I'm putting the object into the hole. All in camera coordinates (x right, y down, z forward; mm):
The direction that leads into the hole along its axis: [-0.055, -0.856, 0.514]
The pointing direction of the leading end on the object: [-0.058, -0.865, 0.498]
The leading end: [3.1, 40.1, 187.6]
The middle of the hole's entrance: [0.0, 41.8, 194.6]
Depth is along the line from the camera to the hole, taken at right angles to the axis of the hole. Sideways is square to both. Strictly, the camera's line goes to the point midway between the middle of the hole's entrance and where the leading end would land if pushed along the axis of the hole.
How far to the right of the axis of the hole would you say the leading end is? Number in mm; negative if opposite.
3.2
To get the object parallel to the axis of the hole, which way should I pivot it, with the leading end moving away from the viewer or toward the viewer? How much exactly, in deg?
1° away
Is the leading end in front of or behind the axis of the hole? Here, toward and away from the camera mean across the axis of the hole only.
In front
